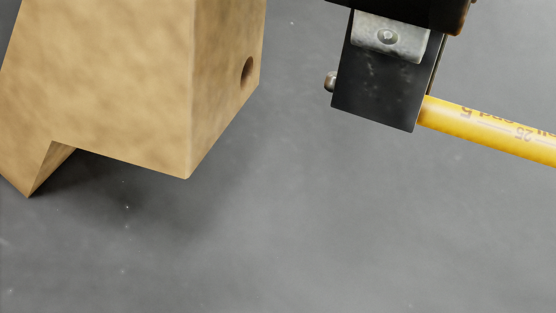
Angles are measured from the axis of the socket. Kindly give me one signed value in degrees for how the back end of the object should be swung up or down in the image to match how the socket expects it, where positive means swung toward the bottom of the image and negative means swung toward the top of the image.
-3°

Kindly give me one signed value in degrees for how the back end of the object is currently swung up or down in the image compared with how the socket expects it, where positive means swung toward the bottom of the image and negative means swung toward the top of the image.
+3°

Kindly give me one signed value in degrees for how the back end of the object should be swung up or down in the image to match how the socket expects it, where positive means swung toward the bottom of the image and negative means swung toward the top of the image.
-3°

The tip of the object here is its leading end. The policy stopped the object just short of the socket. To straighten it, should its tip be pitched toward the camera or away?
Its tip should be pitched away from the camera.

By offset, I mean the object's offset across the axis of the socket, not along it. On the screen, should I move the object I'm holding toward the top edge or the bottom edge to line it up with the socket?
bottom

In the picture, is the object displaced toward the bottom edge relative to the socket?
No

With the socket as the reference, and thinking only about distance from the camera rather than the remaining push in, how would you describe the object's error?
Closer to the camera than the target

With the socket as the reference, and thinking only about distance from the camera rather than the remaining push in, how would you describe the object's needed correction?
Further from the camera
